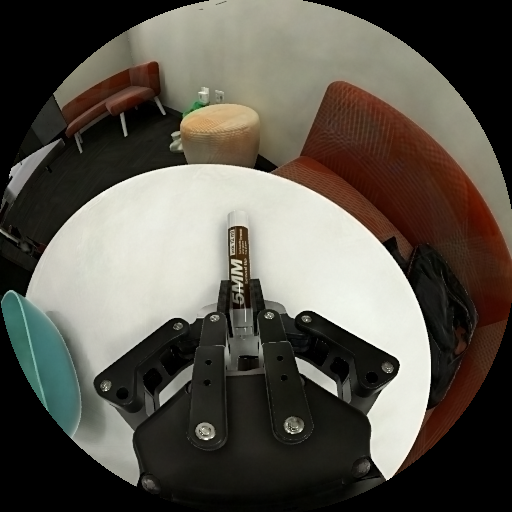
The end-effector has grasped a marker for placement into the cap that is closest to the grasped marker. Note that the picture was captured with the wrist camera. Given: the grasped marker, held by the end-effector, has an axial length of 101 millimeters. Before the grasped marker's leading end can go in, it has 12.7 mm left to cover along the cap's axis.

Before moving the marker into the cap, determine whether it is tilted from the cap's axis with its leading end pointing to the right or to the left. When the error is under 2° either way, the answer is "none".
Right
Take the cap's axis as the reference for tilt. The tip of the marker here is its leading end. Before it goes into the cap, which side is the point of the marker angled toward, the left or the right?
It's angled toward the right.
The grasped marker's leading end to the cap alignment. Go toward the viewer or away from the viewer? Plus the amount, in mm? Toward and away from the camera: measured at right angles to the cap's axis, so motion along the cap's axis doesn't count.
Can't tell exactly from this view: somewhere between 15 mm toward and 4 mm away. A closer look or another angle would help.
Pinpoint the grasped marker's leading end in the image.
[243, 339]
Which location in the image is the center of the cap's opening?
[248, 357]
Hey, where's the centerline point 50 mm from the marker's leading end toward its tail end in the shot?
[239, 273]
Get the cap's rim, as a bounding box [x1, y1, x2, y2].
[238, 355, 259, 358]
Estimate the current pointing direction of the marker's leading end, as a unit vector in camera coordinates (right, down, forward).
[0.07, 0.94, -0.33]
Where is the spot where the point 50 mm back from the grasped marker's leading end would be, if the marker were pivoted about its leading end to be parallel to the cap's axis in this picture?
[246, 274]
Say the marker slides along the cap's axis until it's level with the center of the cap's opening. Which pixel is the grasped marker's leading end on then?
[242, 356]
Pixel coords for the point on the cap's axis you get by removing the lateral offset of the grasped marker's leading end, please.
[249, 339]
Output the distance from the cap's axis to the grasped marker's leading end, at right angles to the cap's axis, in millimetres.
5 mm
